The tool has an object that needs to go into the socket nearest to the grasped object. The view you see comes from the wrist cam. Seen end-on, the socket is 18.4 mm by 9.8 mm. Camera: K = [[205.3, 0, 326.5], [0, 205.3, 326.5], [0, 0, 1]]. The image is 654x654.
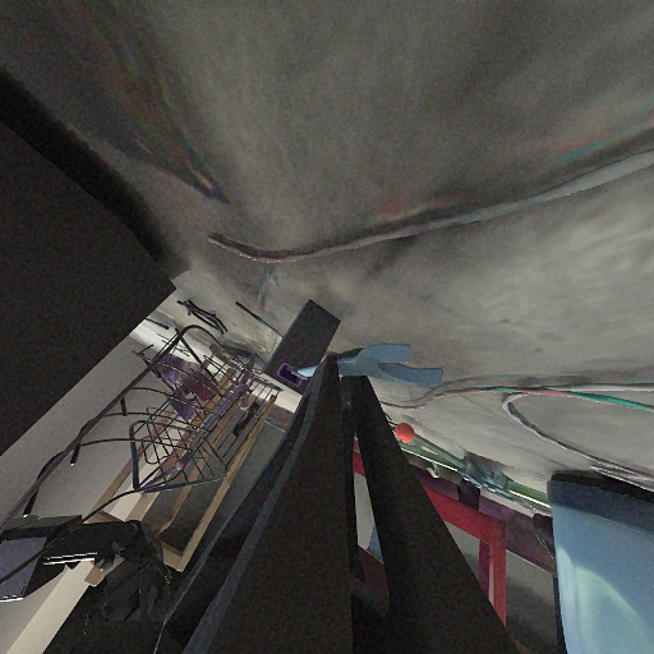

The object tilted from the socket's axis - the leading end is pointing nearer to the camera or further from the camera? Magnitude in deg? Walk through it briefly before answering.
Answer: Leading end at (298, 373)
50 mm back along its center line: (318, 371)
If it were straight, that would be at (326, 365)
The difference has a component of 9.1 px nearer to the camera
At about 1.64 px/mm, that's 9.1 / 1.64 = 5.5 mm
Its back end leans asin(5.5 / 50) = 6° that way, so its leading end points further from the camera
=> Further, 6 degrees
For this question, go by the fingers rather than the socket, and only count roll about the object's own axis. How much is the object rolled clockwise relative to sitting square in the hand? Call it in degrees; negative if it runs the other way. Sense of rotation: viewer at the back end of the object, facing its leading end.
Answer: 6
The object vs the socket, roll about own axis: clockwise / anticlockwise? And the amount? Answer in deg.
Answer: Anticlockwise, 4 degrees
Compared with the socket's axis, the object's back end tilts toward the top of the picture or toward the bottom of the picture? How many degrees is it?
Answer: Down, 2 degrees
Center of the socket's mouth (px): (290, 374)
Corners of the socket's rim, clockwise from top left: (284, 363), (302, 375), (297, 385), (278, 374)
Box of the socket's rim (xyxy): [278, 363, 302, 385]
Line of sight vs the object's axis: 12 degrees
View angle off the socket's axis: 17 degrees
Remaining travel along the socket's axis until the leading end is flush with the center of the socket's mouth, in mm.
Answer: Can't tell exactly from this far: roughly 7 to 25 mm. A closer look would settle it.
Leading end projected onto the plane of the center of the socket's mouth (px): (293, 374)
